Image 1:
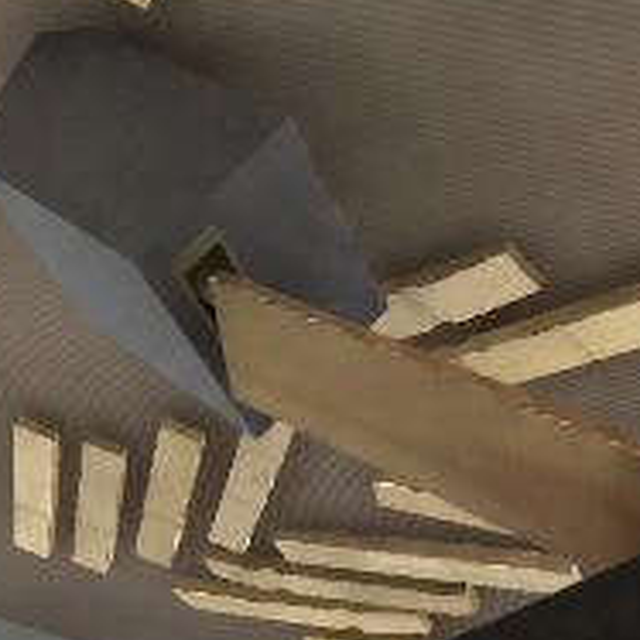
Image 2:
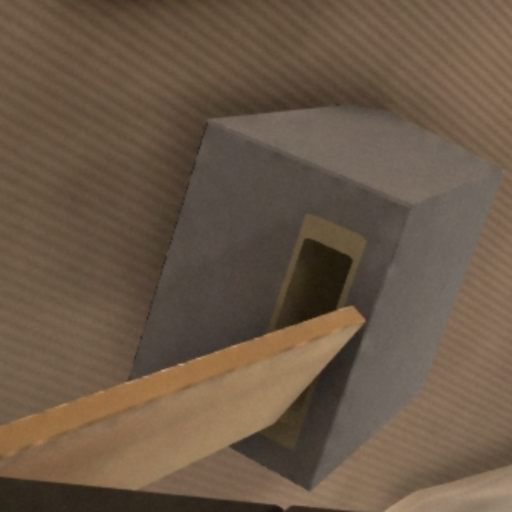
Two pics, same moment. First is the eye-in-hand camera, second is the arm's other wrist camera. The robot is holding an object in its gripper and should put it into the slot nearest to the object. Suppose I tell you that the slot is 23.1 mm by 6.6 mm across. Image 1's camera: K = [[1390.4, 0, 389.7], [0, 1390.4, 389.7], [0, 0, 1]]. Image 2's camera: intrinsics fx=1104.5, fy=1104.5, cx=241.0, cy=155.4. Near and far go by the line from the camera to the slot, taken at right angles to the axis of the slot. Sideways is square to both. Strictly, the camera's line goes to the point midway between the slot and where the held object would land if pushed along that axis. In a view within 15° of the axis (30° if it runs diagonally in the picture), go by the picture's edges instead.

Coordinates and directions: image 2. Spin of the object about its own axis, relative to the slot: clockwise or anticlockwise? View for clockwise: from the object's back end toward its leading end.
Clockwise
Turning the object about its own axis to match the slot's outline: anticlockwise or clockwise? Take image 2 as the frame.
Anticlockwise
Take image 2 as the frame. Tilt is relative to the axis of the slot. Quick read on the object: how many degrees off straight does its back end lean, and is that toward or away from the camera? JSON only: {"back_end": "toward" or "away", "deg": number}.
{"back_end": "away", "deg": 3.9}
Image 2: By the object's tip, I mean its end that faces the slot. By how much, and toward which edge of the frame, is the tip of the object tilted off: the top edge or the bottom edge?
4.9° toward the bottom edge
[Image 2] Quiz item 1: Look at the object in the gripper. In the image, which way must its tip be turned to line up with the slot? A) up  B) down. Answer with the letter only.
A
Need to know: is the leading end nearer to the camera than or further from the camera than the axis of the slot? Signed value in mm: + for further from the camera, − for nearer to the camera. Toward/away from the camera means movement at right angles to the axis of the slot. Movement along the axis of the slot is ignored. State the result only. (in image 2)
-1
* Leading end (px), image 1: x=228, y=336
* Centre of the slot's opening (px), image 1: x=238, y=315
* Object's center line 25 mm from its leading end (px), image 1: x=364, y=396
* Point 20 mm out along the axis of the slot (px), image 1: x=331, y=373
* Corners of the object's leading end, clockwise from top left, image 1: x=208, y=277, x=223, y=269, x=246, y=391, x=232, y=400
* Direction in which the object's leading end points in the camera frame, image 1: [-0.73, -0.31, 0.61]
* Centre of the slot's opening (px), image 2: x=299, y=332
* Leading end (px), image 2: x=311, y=366
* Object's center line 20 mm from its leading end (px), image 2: x=218, y=405
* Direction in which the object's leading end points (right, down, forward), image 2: [0.53, -0.04, 0.84]
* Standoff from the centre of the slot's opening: 3 mm
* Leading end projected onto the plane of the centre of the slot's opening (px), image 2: x=322, y=359
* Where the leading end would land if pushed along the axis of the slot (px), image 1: x=213, y=326
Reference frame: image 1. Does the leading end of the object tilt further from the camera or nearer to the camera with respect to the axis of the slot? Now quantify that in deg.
Nearer, 1.8°
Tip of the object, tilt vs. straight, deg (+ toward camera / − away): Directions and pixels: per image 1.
1.8°
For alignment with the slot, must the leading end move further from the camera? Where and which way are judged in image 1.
Yes
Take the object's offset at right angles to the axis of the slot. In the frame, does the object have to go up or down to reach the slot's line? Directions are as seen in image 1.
It has to go up in the frame.
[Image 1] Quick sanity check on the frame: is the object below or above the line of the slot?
Below
